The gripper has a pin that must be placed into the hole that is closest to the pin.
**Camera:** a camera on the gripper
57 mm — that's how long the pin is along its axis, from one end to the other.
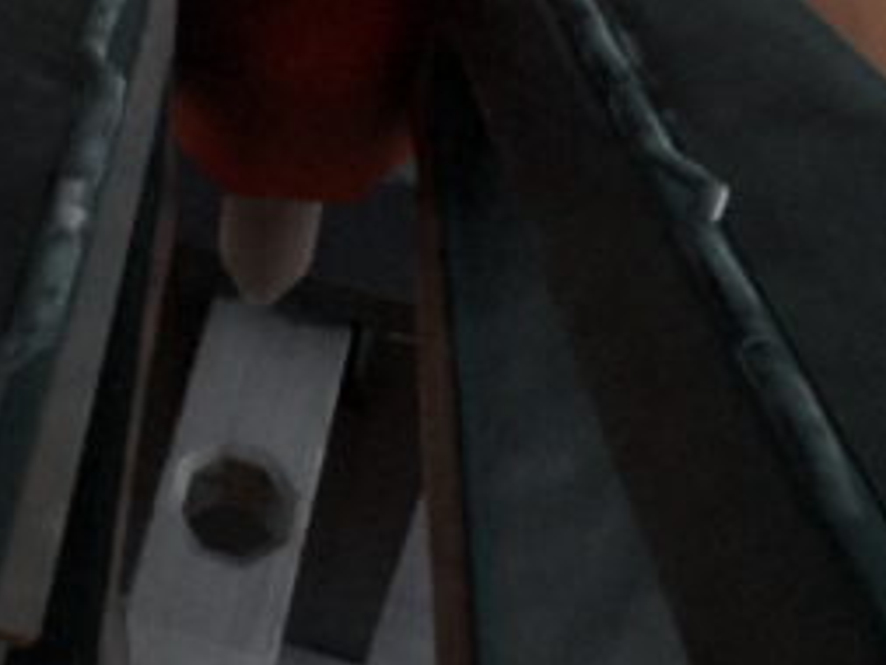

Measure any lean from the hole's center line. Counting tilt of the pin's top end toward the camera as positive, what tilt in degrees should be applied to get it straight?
-3°
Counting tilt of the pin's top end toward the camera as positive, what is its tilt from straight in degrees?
3°
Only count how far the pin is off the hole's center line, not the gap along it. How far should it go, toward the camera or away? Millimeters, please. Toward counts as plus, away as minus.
+2.8 mm
